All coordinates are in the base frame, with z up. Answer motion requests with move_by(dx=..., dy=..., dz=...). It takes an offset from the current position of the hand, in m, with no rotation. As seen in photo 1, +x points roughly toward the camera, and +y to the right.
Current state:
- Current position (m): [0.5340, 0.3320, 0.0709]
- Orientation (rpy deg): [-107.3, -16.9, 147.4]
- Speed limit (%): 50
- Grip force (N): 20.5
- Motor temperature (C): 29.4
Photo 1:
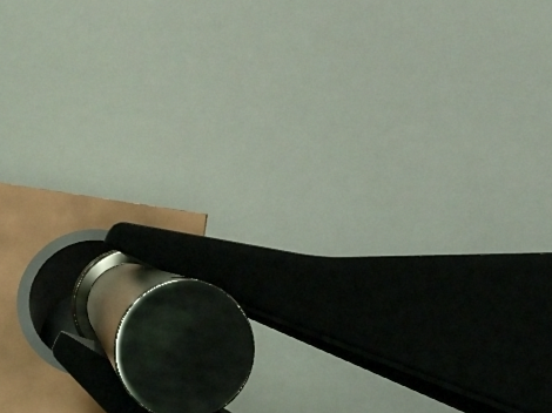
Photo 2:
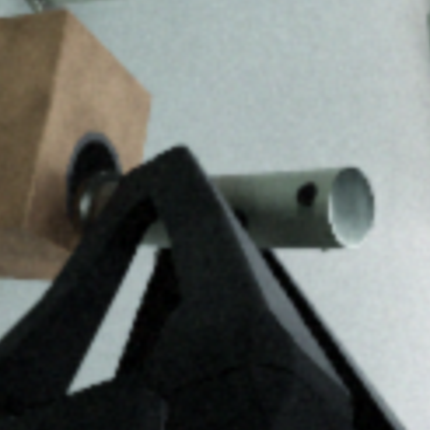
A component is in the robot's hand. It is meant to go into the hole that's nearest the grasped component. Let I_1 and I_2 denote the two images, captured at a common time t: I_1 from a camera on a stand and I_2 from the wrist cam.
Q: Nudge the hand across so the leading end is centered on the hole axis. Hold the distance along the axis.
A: move_by(dx=-0.0021, dy=-0.0053, dz=0.0000)
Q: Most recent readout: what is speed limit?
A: 50%
